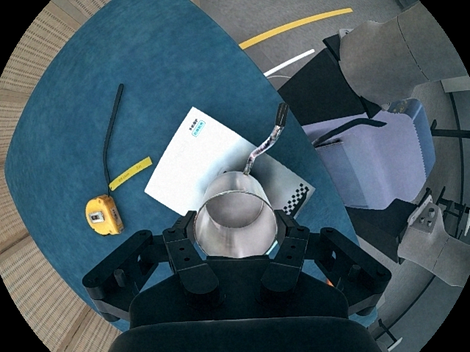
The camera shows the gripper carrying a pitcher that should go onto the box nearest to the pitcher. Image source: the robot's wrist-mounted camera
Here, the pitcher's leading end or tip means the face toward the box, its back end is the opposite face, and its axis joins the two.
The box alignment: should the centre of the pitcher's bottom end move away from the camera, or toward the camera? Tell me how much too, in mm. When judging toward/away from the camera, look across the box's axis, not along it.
toward, 10.9 mm

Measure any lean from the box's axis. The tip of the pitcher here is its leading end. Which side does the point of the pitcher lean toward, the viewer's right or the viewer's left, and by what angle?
The viewer's right, 3°

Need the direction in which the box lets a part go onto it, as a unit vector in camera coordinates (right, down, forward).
[-0.08, -0.17, 0.98]

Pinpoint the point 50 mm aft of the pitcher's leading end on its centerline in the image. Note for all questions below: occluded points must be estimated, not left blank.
(235, 216)

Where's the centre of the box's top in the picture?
(232, 191)

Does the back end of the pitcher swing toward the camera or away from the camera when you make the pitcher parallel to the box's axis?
away

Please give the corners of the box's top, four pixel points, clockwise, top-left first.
(192, 105), (316, 188), (265, 258), (143, 191)

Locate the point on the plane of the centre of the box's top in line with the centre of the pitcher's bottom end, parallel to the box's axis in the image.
(234, 200)

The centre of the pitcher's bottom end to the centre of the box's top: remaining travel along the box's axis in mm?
Can't tell exactly from this far: roughly 0 to 10 mm. A closer look would settle it.

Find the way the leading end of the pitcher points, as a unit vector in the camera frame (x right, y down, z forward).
[-0.01, -0.15, 0.99]

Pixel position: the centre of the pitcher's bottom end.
(234, 200)
